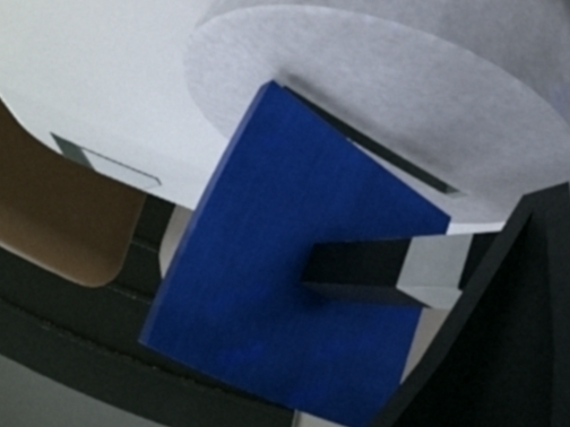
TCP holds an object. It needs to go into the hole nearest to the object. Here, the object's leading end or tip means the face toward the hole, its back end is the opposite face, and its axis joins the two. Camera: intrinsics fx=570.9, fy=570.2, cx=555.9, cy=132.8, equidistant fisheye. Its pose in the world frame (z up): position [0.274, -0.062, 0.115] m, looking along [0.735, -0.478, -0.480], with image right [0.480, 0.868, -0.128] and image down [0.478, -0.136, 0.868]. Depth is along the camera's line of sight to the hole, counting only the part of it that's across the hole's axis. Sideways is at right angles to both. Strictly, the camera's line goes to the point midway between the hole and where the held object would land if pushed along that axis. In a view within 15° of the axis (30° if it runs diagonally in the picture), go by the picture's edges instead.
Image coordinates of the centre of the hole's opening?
(373, 146)

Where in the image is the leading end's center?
(362, 157)

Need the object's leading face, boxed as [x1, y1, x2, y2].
[260, 78, 452, 218]

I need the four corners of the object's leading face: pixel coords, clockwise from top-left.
(260, 85), (272, 78), (452, 216), (437, 218)

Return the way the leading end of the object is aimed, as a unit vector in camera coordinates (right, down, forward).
[0.20, -0.81, 0.55]

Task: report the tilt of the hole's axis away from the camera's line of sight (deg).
67

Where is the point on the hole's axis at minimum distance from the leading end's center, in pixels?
(364, 174)

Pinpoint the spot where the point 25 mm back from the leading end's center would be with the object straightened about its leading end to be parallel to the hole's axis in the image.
(340, 234)

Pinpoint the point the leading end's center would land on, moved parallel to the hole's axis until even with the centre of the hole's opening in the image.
(371, 128)

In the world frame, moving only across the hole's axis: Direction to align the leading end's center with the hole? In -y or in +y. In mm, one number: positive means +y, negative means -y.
-10

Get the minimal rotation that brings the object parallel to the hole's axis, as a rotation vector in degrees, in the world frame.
[-1, 7, 0]

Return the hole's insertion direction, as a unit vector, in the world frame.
[0.00, 0.00, -1.00]

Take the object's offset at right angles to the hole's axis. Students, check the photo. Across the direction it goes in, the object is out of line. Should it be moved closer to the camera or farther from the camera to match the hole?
Farther

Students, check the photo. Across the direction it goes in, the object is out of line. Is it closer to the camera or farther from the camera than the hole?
Closer

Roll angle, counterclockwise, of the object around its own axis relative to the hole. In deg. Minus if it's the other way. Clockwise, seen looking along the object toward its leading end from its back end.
-1

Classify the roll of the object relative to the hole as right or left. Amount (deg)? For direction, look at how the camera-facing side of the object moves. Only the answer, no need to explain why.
1° right

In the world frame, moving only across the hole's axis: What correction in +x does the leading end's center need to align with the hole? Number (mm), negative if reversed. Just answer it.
10

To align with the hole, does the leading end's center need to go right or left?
right

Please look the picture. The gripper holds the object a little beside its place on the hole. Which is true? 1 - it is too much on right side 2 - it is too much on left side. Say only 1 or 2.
2

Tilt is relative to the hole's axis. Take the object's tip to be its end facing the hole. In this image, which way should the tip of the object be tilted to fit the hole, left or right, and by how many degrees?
Left, 6 degrees

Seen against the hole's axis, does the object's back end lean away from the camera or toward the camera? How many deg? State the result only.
3° toward
